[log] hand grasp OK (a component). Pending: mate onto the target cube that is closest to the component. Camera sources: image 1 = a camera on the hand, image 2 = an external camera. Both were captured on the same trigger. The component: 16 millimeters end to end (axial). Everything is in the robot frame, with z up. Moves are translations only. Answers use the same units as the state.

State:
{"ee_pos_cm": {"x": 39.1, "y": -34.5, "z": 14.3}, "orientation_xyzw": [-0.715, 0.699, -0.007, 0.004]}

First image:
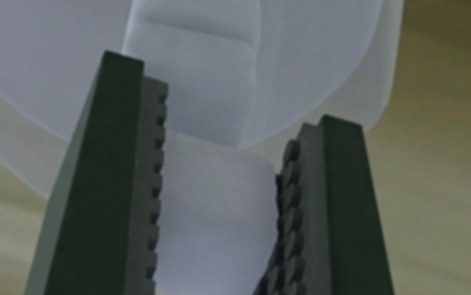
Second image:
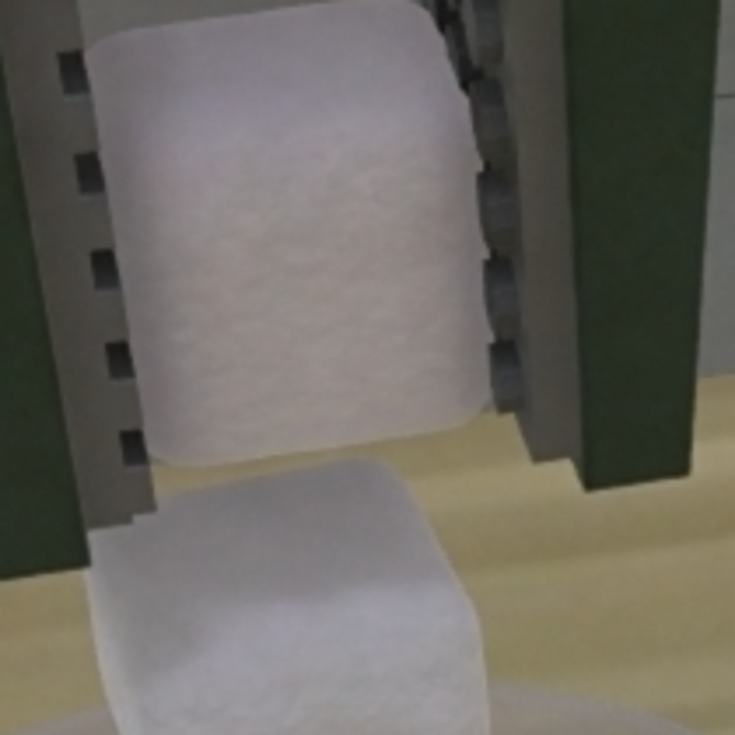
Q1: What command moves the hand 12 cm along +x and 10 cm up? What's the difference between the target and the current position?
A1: {"x": 12.0, "y": 0.0, "z": 10.0}
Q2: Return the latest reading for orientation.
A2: [-0.715, 0.699, -0.007, 0.004]
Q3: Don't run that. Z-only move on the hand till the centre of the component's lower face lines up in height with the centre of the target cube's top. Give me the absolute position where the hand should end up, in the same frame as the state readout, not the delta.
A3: {"x": 39.1, "y": -34.5, "z": 13.5}
